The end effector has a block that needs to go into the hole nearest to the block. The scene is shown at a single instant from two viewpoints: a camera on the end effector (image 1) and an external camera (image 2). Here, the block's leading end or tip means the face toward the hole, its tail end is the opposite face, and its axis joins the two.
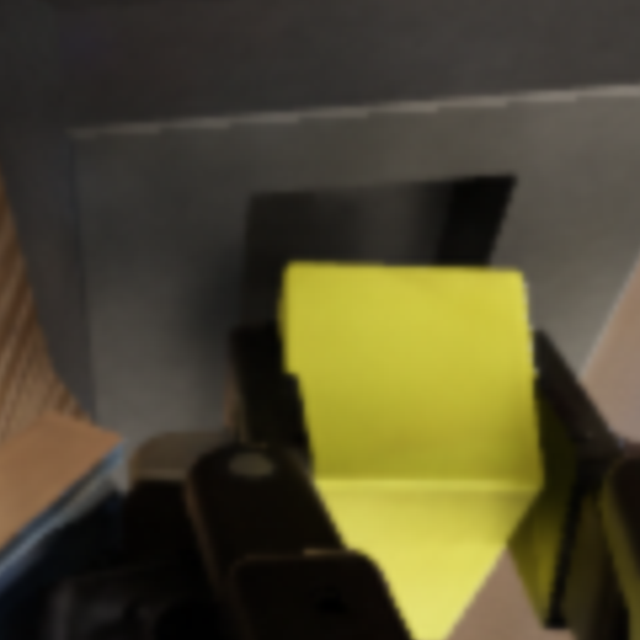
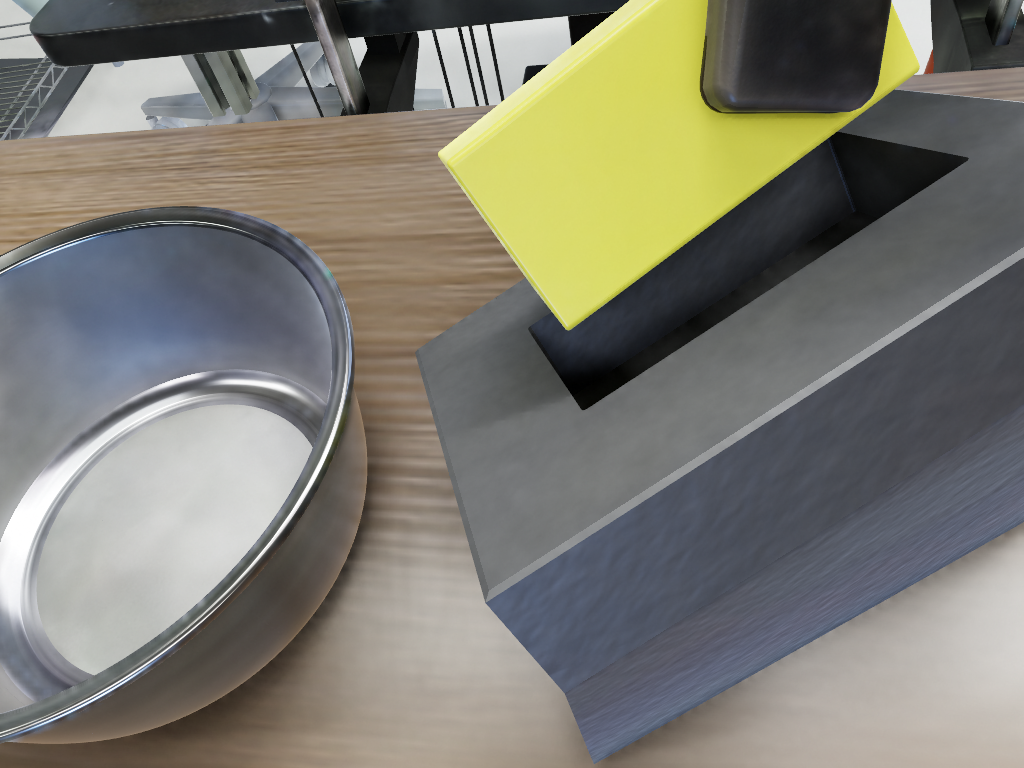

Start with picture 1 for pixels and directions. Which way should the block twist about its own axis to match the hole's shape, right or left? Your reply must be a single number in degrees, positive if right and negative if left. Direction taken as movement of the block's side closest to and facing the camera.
-1
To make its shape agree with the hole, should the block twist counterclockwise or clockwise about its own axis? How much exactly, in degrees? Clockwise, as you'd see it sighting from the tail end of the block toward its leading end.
1° counterclockwise
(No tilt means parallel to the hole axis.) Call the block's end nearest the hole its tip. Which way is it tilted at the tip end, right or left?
right
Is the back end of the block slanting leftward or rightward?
It slants leftward.
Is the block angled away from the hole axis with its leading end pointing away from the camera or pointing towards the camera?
towards
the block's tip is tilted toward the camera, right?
yes
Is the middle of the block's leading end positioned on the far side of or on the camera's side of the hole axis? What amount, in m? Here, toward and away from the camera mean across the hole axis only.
0.002 m to the camera's side
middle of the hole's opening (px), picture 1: x=354, y=328
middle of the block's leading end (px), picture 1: x=368, y=379
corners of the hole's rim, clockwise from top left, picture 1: x=248, y=194, x=518, y=172, x=433, y=427, x=228, y=447
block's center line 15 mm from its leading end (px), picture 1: x=374, y=475
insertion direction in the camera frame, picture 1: [-0.11, -0.83, 0.54]
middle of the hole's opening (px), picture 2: x=718, y=254
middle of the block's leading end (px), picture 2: x=704, y=195
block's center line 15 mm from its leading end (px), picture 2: x=654, y=113
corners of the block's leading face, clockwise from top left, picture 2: x=535, y=290, x=815, y=81, x=926, y=70, x=569, y=334
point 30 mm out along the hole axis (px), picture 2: x=639, y=86
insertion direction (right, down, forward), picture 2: [0.51, 0.73, 0.46]
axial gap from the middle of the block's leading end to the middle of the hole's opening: 0.010 m
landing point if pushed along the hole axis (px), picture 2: x=728, y=248
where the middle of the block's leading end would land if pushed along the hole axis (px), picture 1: x=355, y=320
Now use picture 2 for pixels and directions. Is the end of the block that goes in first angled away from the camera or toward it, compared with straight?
toward
